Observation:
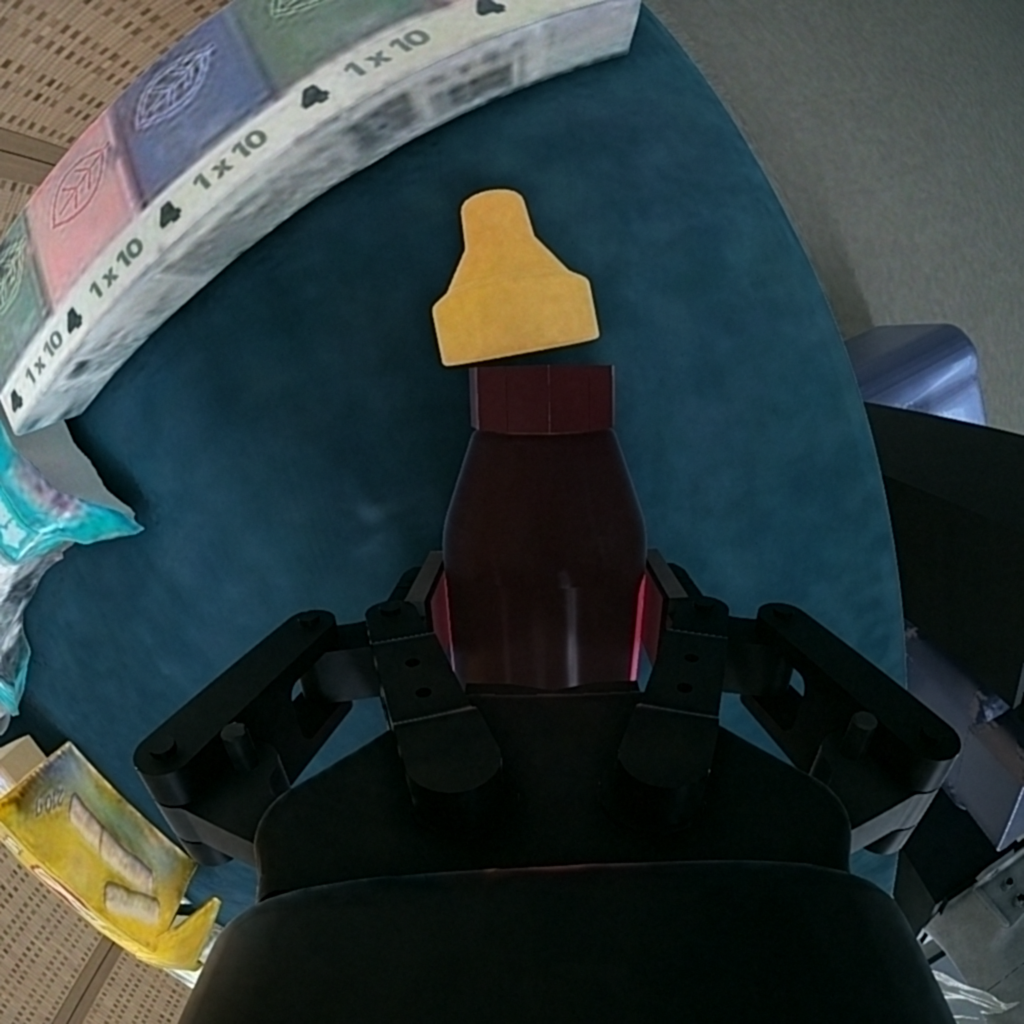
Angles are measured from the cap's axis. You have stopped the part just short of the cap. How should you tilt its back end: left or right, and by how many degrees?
Right, 9°

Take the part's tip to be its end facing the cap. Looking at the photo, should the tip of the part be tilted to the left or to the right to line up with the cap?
To the left.

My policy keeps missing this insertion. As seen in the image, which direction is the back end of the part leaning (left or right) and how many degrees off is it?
Left, 9 degrees

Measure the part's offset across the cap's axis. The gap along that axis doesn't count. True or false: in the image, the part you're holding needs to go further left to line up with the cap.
True

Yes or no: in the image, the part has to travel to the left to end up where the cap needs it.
Yes

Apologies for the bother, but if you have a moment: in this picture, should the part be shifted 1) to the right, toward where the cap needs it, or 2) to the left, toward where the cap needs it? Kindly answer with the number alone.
2
